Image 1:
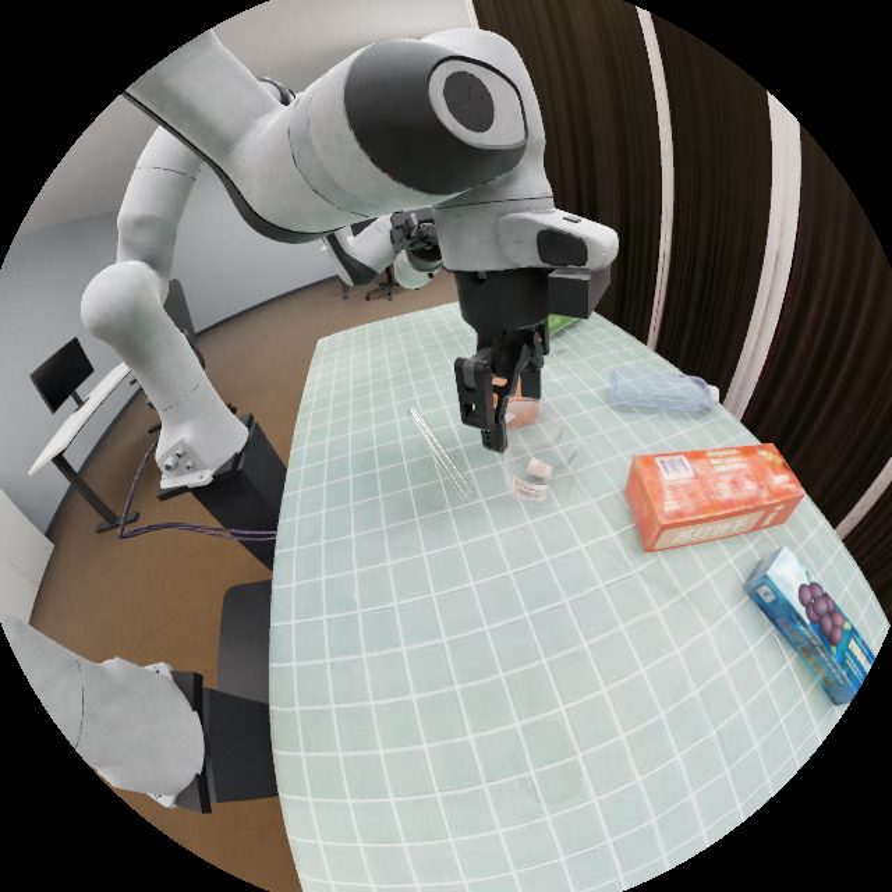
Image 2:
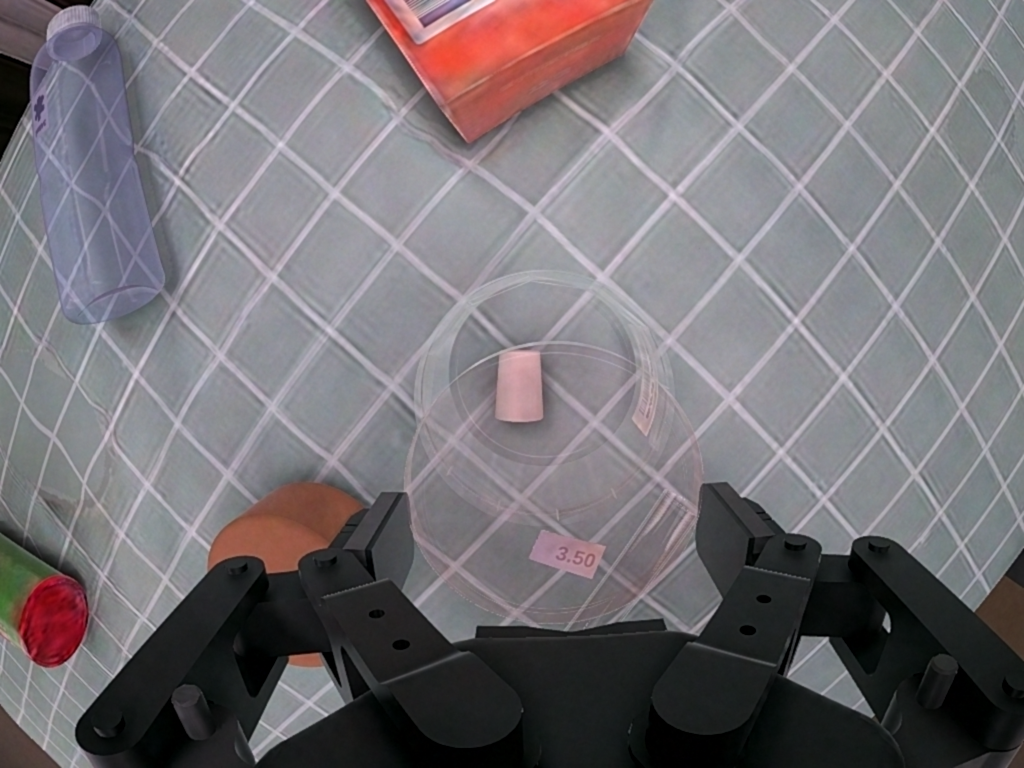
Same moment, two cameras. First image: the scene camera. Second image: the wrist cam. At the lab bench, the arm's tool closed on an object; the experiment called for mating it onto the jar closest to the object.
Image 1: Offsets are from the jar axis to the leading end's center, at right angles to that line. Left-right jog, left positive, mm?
-21.0 mm
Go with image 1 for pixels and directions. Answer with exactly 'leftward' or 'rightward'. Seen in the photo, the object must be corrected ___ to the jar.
rightward
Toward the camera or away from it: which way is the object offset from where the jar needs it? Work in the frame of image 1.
Away
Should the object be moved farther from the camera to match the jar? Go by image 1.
No
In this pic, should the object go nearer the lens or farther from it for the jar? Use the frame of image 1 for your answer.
Nearer
